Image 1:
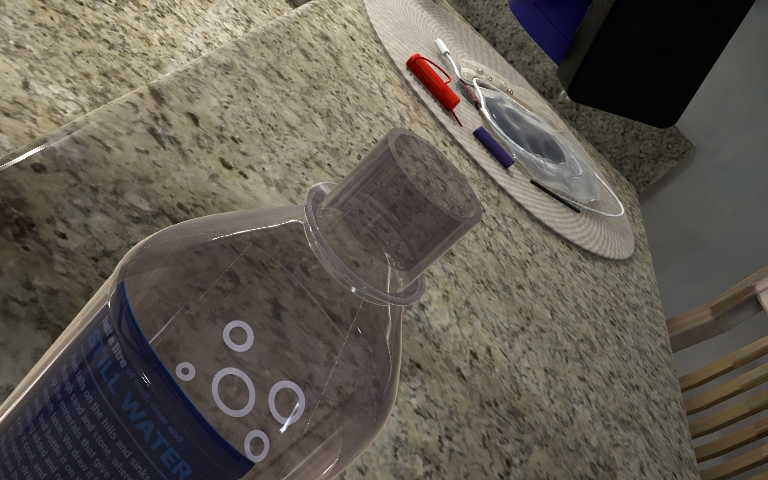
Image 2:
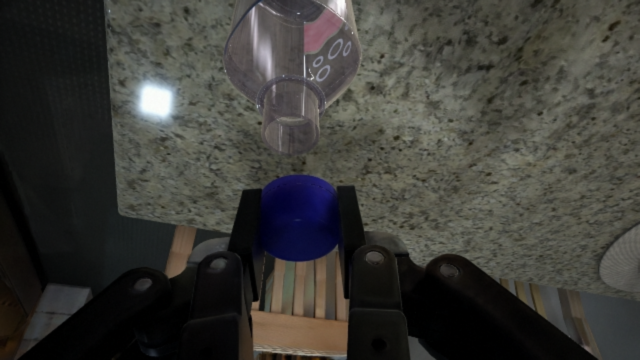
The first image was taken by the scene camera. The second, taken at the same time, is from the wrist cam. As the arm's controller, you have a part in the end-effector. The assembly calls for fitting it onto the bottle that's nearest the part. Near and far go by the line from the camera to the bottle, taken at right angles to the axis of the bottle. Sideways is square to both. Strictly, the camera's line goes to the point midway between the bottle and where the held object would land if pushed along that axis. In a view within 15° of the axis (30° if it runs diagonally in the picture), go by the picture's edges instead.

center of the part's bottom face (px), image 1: (565, 55)
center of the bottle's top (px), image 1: (436, 174)
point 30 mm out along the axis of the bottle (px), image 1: (548, 65)
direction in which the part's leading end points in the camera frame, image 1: [-0.64, 0.64, 0.43]
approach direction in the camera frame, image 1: [-0.65, 0.63, 0.43]
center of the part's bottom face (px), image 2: (299, 200)
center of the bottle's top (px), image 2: (290, 135)
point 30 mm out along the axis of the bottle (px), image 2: (289, 190)
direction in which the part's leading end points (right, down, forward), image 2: [-0.04, -0.75, 0.66]
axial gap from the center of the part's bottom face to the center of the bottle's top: 33 mm
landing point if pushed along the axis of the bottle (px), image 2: (299, 140)
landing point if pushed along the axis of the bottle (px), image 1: (444, 172)
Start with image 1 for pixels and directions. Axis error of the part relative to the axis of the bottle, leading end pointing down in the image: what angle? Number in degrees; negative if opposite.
1
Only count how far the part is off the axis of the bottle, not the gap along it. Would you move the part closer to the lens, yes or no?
Yes
